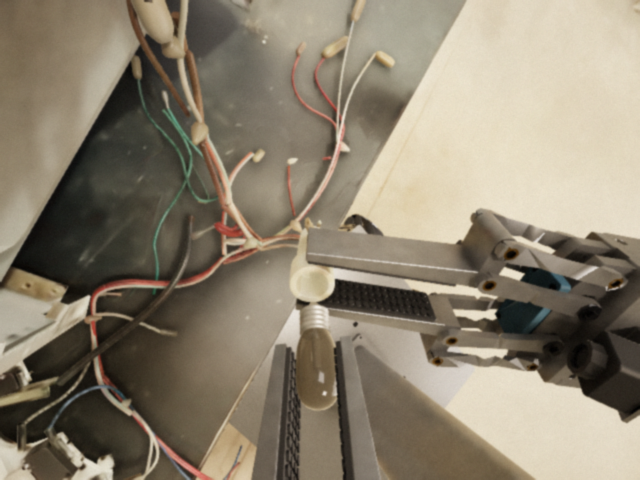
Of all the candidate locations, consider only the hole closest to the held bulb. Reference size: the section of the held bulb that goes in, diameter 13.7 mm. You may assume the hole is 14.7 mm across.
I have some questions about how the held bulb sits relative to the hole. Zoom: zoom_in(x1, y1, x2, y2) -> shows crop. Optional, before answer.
zoom_in(230, 230, 420, 420)
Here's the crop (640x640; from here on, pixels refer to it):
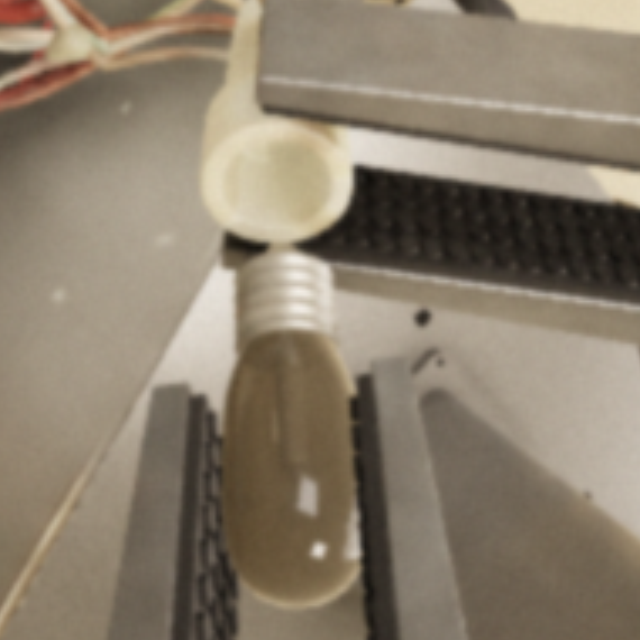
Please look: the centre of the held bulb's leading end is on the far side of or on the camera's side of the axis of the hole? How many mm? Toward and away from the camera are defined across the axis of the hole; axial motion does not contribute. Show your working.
Leading end at (281, 249), hole at (276, 187)
Gap along the axis ≈ 3.6 mm
Pushed straight in, it lands at (281, 232)
Its miss has a component of 44.8 px away from the camera
Scale that way ≈ 5.5 px/mm
Offset = 44.8 / 5.5 = 8.1 mm
Answer: 8.1 mm to the far side
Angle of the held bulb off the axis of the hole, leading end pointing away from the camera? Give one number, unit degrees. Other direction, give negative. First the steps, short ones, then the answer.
If it were straight, the held bulb would be seen about 42° from end-on
It's seen about 57° from end-on
Its rear end leans 57 - 42 = 15° away from the camera, so its leading end points towards the camera
Answer: -15
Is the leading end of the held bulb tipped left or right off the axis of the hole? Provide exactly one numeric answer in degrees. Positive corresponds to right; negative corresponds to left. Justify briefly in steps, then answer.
Leading end at (281, 249)
30 mm back along its center line: (293, 461)
If it were straight, that would be at (281, 424)
The difference has a component of 13.5 px right
At about 8.44 px/mm, that's 13.5 / 8.44 = 1.6 mm
Its rear end leans asin(1.6 / 30) = 3° that way, so its leading end points left
Answer: -3
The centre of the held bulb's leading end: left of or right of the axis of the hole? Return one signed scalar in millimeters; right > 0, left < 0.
0.8
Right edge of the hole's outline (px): (331, 187)
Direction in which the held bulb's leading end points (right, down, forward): [-0.07, -0.71, 0.70]
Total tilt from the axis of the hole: 16 degrees
